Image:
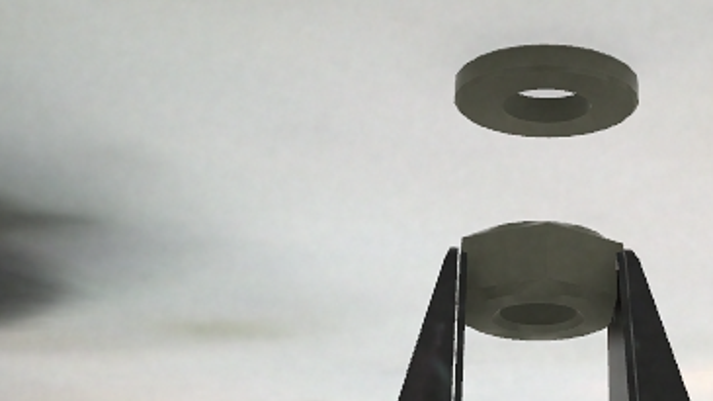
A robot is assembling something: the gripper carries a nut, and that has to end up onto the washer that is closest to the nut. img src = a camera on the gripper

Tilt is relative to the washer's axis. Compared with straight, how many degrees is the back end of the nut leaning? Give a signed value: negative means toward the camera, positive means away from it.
-5°
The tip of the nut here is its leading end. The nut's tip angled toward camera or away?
away
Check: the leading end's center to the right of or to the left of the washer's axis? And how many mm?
0.6 mm left
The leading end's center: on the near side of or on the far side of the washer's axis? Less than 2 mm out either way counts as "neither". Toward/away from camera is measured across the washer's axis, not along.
neither
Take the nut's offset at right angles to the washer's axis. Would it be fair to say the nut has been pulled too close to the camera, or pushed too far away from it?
pulled
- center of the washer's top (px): [546, 106]
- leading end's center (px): [539, 248]
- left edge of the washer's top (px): [453, 105]
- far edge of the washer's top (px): [546, 139]
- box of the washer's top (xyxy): [453, 69, 639, 138]
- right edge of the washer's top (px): [638, 107]
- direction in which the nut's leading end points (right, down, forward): [-0.01, -0.88, 0.47]
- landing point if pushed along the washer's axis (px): [540, 100]
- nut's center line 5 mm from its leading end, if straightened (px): [538, 303]
